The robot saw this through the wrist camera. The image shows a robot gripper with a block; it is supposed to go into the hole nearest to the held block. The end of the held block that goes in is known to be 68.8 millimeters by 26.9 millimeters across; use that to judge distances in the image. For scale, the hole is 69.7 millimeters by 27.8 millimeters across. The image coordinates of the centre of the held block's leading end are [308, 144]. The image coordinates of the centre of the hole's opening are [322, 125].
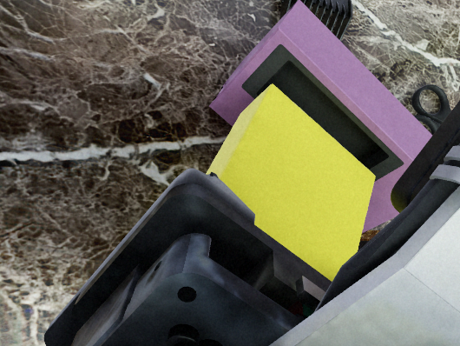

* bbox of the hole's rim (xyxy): [255, 59, 390, 180]
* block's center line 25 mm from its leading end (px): [295, 179]
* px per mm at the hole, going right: 2.0
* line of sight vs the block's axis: 43°
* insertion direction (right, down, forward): [0.33, -0.70, 0.64]
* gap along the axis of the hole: 15 mm
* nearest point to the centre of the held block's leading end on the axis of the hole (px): [314, 142]
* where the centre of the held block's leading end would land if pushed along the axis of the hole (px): [316, 127]
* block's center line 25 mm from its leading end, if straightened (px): [293, 177]
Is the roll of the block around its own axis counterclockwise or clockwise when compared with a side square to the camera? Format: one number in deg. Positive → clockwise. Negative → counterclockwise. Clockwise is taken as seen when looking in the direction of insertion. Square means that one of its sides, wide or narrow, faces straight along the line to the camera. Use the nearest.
+25
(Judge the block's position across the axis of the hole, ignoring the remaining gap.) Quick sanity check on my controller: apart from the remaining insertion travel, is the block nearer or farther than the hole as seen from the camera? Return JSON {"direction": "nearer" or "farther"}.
{"direction": "farther"}
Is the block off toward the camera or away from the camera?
away from the camera
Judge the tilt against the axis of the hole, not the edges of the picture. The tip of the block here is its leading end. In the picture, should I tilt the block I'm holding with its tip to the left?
No
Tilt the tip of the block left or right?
Right
